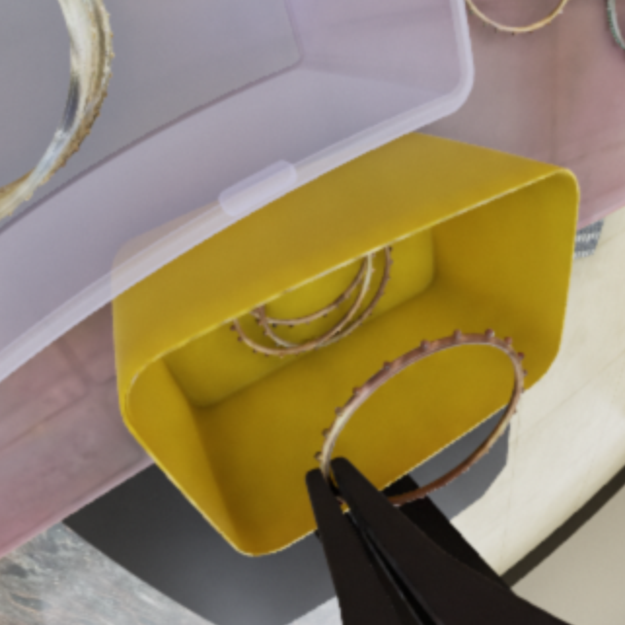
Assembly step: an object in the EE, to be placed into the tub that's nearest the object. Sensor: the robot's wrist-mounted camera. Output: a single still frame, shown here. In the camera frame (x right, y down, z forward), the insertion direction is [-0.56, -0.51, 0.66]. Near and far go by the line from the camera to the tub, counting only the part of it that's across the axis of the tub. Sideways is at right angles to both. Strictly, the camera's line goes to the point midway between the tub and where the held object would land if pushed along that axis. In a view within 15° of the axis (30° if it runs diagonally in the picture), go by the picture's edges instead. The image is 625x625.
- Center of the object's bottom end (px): (426, 427)
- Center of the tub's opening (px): (409, 375)
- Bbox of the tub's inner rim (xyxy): [105, 161, 579, 562]
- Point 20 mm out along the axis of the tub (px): (458, 423)
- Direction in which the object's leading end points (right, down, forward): [-0.46, -0.56, 0.69]
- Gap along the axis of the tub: 15.0 mm
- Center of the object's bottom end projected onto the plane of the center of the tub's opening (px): (391, 390)
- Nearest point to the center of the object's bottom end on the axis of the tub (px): (445, 410)

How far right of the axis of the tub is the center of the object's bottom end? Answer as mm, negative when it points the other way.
-6.0

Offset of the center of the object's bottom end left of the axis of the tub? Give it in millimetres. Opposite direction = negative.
6.0

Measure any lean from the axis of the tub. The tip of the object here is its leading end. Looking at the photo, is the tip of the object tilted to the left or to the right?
To the right.

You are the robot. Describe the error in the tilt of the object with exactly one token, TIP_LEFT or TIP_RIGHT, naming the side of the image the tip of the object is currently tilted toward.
TIP_RIGHT
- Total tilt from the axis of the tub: 6.3°
